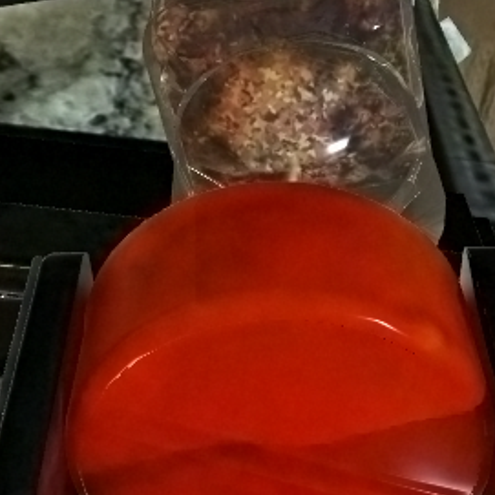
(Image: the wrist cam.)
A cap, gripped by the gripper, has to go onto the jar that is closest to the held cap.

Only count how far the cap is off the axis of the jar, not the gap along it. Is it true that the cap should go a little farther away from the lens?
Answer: Yes
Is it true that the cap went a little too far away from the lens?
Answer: No
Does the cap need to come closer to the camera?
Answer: No.
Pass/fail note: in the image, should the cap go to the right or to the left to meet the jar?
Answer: To the right
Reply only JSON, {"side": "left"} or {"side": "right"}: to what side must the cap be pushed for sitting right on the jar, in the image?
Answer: {"side": "right"}
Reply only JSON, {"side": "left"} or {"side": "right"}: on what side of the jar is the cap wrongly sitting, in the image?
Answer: {"side": "left"}
